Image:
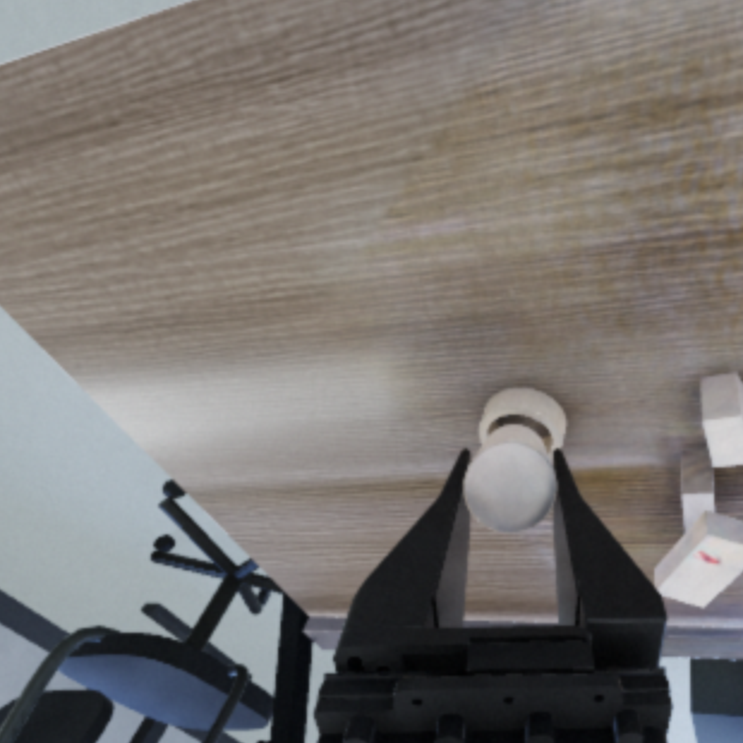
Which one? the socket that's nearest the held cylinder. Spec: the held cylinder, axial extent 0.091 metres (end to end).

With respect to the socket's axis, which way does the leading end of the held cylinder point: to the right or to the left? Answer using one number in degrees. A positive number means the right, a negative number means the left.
-1
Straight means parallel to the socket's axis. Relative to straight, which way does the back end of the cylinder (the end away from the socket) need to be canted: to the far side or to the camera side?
Far side
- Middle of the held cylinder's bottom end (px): [513, 456]
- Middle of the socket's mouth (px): [520, 439]
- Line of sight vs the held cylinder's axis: 6 degrees
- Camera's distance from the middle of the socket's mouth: 29.4 cm
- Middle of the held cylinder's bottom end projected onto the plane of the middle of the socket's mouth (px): [519, 436]
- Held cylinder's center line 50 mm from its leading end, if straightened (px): [490, 544]
